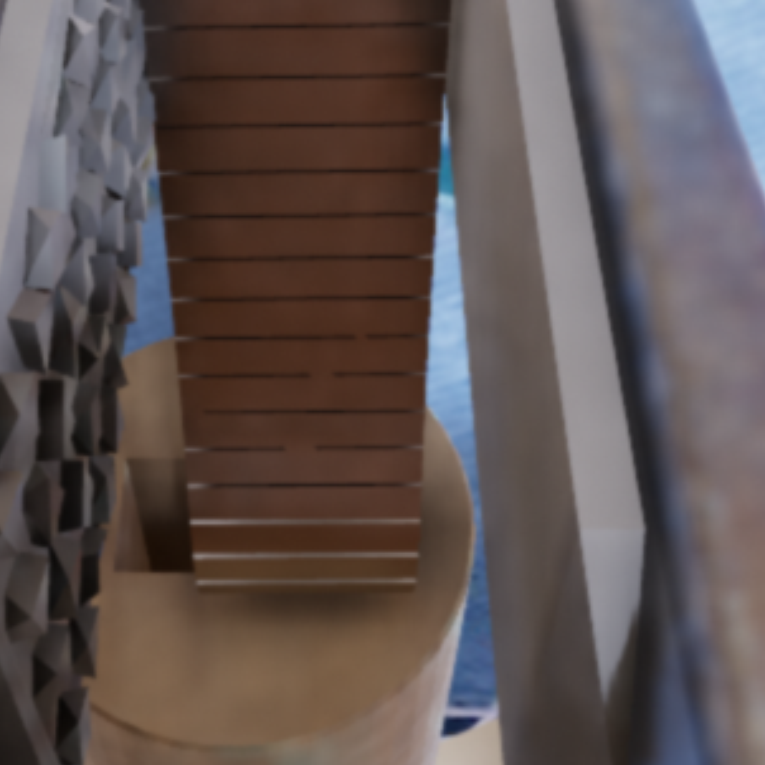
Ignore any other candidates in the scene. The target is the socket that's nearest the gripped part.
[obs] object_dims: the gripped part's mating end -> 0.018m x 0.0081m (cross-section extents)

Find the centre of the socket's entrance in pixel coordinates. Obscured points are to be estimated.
(238, 514)

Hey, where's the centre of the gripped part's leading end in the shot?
(306, 580)

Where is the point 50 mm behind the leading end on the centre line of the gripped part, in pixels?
(297, 75)

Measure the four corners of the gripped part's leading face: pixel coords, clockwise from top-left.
(202, 560), (410, 558), (413, 601), (199, 602)

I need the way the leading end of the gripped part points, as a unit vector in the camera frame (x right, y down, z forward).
[0.02, 0.78, 0.63]

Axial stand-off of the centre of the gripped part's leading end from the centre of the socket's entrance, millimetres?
0.1 mm

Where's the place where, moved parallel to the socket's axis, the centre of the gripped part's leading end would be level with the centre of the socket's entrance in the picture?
(306, 580)

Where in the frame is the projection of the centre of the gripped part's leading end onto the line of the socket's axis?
(238, 514)

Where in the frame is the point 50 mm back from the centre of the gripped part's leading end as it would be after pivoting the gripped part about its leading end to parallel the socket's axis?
(297, 202)

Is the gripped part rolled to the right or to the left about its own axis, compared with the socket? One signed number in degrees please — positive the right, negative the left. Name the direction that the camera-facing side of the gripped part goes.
1.2

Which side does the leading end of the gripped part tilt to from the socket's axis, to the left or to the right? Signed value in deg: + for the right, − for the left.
-0.9

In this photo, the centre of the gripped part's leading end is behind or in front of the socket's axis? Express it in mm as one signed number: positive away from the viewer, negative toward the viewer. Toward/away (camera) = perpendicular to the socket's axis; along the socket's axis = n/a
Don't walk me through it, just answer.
-6.7

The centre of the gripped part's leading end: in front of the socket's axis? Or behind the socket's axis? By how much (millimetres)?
In front, 6.7 mm

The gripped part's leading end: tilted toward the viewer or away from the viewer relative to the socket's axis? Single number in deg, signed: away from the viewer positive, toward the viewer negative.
-13.5

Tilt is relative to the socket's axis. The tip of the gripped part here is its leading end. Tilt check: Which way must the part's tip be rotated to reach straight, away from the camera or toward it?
The tip must be rotated 13.5° away from the camera.
